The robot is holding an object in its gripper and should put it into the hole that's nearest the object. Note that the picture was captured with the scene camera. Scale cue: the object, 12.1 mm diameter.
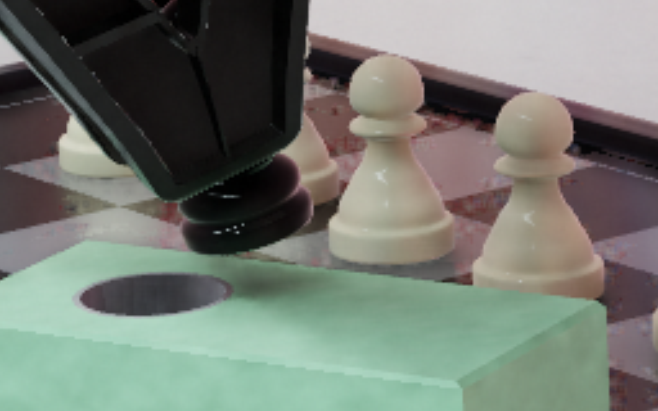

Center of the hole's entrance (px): (152,294)
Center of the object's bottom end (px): (250,229)
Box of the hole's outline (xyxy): [80, 273, 225, 315]
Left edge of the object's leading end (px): (185,246)
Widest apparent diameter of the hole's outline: 146 px
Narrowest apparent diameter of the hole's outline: 41 px
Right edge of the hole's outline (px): (225,290)
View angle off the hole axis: 74 deg
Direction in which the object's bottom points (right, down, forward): [0.28, 0.90, 0.32]
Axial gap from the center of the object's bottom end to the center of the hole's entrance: 6 mm
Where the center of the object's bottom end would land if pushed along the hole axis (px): (253,288)

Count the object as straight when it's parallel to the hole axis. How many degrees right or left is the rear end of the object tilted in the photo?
12° left.

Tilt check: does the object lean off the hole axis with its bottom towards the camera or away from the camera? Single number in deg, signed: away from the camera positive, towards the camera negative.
4

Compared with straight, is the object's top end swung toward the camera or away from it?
The top end is swung toward the camera.
